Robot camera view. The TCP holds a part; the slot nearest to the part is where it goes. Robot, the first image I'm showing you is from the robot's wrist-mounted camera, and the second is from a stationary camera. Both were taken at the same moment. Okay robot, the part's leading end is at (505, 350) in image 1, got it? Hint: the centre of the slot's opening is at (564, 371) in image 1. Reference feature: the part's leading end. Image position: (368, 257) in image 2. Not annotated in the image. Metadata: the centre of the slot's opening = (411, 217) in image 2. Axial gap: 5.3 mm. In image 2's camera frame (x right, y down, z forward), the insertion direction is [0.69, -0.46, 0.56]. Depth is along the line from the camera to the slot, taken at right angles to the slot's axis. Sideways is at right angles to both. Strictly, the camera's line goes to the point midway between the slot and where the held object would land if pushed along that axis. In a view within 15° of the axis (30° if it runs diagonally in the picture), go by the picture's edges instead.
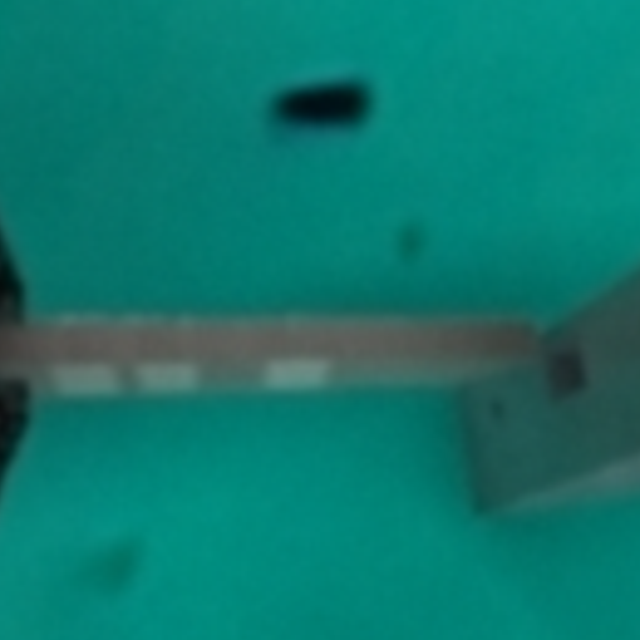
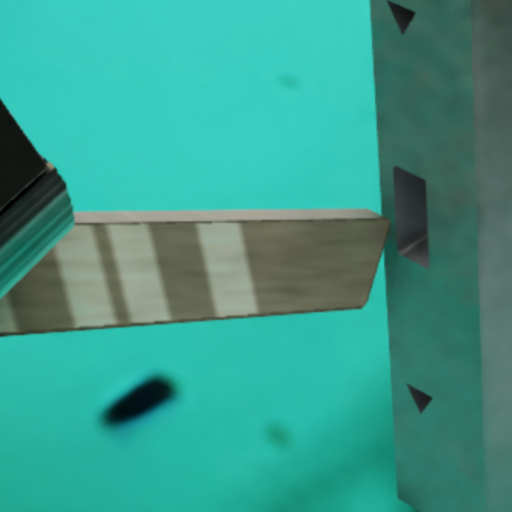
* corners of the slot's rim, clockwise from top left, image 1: (542, 356), (578, 333), (587, 386), (551, 406)
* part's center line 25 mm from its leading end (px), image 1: (355, 352)
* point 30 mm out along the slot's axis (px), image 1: (334, 404)
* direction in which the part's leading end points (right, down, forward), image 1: [0.72, -0.05, 0.70]
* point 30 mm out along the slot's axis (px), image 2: (275, 312)
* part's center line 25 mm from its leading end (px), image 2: (259, 261)
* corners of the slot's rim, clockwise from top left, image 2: (392, 164), (425, 180), (429, 269), (397, 253)
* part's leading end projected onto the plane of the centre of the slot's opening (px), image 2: (391, 241)
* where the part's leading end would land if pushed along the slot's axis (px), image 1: (544, 345)
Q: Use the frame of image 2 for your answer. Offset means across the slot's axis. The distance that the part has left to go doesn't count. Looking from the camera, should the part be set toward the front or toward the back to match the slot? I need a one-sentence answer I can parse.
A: It should be set toward the front.
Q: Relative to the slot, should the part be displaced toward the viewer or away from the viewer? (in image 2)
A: Toward the viewer
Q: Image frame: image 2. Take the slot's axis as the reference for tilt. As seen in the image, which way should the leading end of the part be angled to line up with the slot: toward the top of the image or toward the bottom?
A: top
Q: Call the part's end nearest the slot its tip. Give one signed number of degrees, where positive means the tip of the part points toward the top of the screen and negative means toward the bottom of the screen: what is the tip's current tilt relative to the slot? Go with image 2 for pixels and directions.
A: -20.2
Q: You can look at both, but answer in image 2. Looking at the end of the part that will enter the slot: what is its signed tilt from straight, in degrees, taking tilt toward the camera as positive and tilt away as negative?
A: -20.4°
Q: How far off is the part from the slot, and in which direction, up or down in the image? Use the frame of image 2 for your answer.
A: 1 mm down
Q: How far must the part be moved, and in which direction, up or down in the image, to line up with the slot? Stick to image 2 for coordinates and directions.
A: 1 mm up
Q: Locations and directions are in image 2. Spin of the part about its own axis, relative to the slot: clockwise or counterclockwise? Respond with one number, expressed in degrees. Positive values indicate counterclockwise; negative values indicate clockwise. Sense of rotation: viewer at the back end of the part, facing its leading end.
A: 2.0
